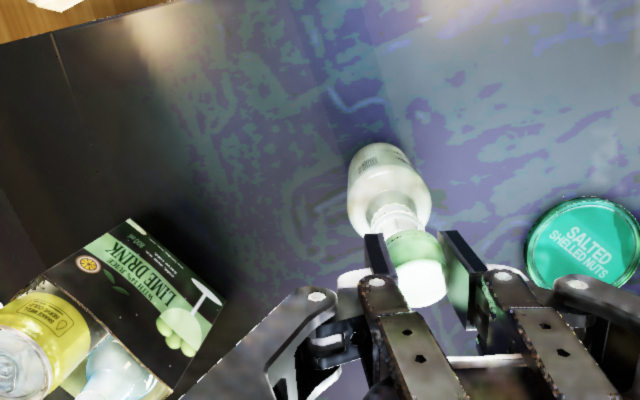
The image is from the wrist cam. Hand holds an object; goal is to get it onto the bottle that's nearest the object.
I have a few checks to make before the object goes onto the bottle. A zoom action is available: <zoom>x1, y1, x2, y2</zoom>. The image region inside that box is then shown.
<zoom>340, 200, 450, 310</zoom>
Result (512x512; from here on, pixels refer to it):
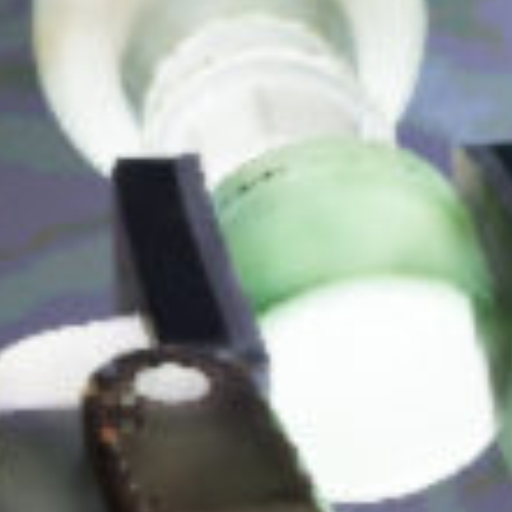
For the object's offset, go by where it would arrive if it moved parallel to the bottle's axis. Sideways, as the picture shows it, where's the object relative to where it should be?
Too far right
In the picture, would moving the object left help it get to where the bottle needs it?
Yes
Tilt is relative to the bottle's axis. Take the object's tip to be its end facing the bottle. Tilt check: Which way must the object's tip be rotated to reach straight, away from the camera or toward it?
The tip must be rotated 15° away from the camera.
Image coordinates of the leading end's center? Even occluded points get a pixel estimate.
[323, 251]
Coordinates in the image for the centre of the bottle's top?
[287, 241]
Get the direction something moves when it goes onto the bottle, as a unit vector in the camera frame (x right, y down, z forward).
[0.08, -0.27, 0.96]
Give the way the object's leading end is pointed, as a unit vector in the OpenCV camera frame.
[0.00, -0.50, 0.87]
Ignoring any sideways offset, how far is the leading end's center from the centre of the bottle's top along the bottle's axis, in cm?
0.39 cm
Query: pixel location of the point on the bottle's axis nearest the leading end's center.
[292, 258]
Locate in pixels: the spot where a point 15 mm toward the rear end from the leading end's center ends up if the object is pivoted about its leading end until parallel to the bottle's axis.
[347, 325]
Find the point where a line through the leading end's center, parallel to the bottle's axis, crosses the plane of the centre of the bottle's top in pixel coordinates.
[317, 234]
